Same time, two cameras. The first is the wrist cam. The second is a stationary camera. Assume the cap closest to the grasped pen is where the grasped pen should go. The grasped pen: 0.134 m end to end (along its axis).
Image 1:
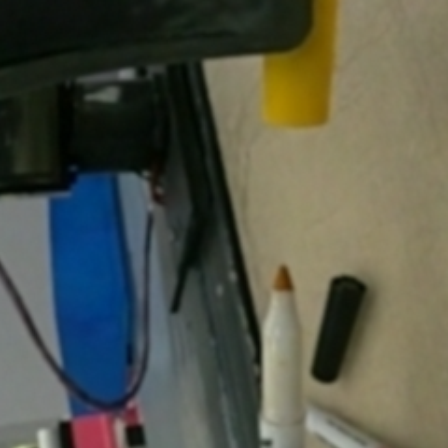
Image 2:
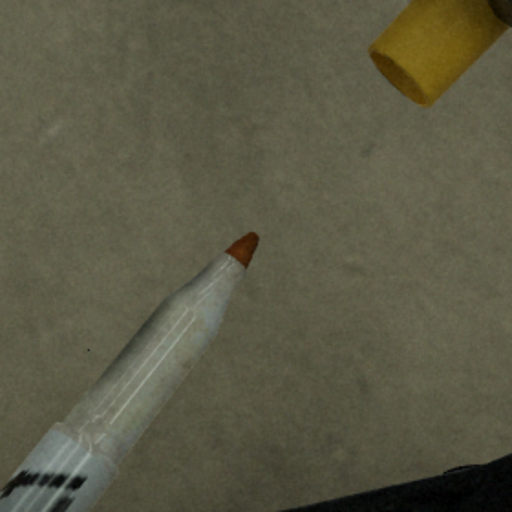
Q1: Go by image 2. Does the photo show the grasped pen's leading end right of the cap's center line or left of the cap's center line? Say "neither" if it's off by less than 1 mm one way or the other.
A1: neither

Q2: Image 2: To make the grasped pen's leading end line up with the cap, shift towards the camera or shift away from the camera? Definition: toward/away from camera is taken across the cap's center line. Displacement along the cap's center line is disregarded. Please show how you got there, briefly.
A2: Image 2: leading end at (256, 233), cap at (398, 78)
Image 1: leading end at (283, 264), cap at (296, 118)
Let g be the gap along the axis, d the offset away from image 2's camera, and s the offset to the right in image 2
s ≈ 0.6 mm
In image 2 it looks 25.9 mm out along the axis: 0.98 g + 0.21 d = 25.9
In image 1 it looks -1.7 mm across the axis (right is positive): 0.79 d + 0.61 s = -1.7
Solving: g = 27.0 mm, d = -2.6 mm
So: Away

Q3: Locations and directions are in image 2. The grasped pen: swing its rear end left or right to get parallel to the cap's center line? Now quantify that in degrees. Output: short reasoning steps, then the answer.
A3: Leading end at (256, 233)
30 mm back along its center line: (106, 423)
If it were straight, that would be at (87, 410)
The difference has a component of 23.1 px right
At about 8.25 px/mm, that's 23.1 / 8.25 = 2.8 mm
Its rear end leans asin(2.8 / 30) = 5° that way, so its leading end points left
So: Left, 5°

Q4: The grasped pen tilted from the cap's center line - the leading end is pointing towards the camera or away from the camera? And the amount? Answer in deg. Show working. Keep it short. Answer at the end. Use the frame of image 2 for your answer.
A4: If it were straight, the grasped pen would be seen about 80° from end-on
It's seen about 77° from end-on
Its rear end leans 80 - 77 = 3° towards the camera, so its leading end points away from the camera
So: Away, 3°
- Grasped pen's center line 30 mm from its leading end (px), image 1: (283, 398)
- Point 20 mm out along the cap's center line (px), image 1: (293, 225)
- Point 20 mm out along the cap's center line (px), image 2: (289, 192)
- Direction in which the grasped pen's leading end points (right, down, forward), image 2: [0.60, -0.75, 0.27]
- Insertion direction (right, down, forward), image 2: [0.68, -0.70, 0.22]
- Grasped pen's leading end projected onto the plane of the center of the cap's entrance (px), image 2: (405, 78)
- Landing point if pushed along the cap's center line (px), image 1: (285, 122)

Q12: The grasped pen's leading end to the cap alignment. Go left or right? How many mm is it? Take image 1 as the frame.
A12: Right, 1.7 mm

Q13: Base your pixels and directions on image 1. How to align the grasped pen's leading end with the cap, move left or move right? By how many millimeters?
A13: Right, 1.7 mm
